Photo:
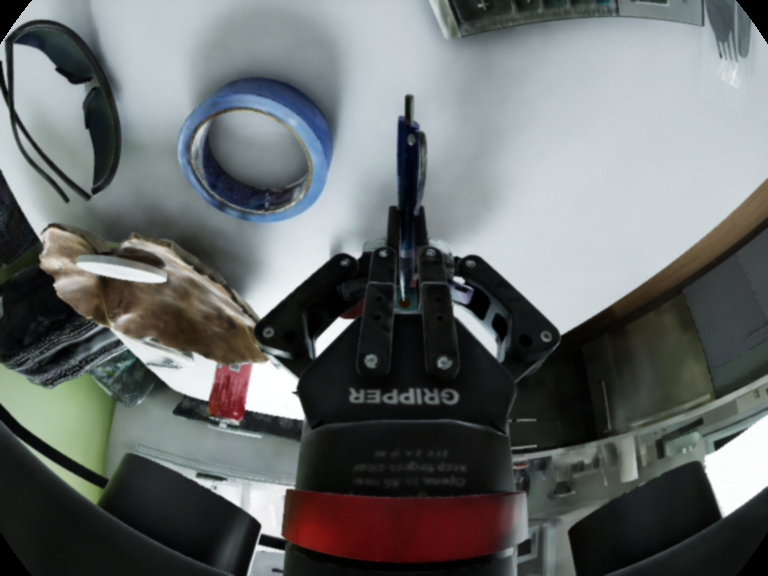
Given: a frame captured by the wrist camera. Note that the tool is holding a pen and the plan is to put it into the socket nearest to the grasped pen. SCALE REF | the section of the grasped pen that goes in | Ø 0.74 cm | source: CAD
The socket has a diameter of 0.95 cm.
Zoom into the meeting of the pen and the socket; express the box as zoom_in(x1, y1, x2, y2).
zoom_in(350, 240, 450, 340)
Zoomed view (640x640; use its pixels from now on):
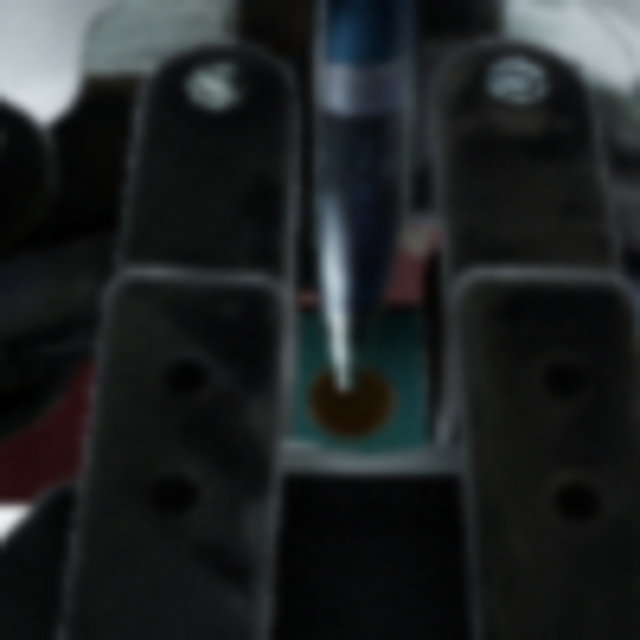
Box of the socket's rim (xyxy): [309, 365, 391, 436]
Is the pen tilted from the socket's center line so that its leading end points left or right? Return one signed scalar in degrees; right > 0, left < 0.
1
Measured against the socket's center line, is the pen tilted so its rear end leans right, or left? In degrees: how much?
1° left
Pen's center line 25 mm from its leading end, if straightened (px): [354, 254]
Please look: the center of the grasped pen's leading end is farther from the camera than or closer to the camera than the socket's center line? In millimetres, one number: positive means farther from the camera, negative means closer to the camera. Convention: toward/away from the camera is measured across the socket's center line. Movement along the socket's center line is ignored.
-0.2
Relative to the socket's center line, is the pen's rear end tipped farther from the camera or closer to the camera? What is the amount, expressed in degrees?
9° farther
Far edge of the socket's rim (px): [352, 364]
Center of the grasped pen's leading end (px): [347, 380]
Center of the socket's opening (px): [350, 400]
